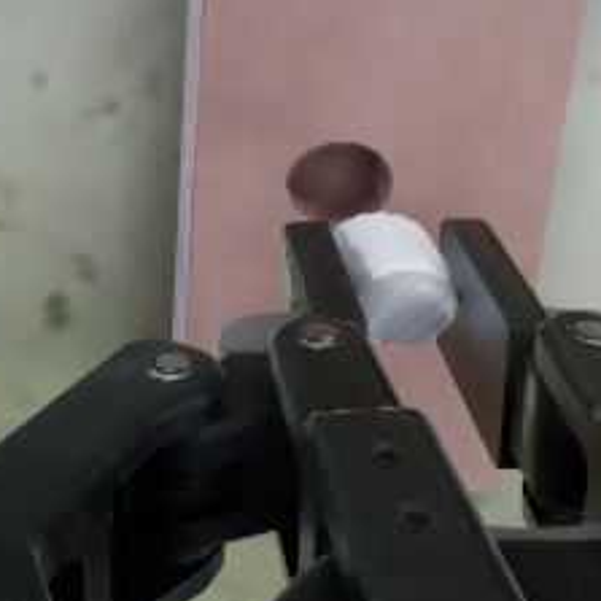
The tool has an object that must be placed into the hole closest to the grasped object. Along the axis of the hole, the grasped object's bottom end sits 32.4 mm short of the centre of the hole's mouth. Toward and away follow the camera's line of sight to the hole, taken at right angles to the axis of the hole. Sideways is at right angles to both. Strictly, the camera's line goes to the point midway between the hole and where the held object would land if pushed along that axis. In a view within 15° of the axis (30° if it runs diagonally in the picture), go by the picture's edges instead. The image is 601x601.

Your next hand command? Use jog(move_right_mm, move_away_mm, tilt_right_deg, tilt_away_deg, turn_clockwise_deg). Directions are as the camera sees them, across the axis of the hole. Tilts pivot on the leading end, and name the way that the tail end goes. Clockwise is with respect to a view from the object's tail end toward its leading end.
jog(0.3, 1.8, -1, 0, 0)
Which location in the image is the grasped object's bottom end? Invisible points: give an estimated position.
[375, 257]
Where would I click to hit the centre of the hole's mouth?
[339, 184]
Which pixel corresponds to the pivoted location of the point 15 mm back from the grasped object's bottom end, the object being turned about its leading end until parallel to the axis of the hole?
[400, 304]
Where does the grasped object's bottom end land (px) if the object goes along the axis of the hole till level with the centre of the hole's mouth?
[333, 177]
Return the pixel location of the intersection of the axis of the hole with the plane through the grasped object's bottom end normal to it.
[381, 265]
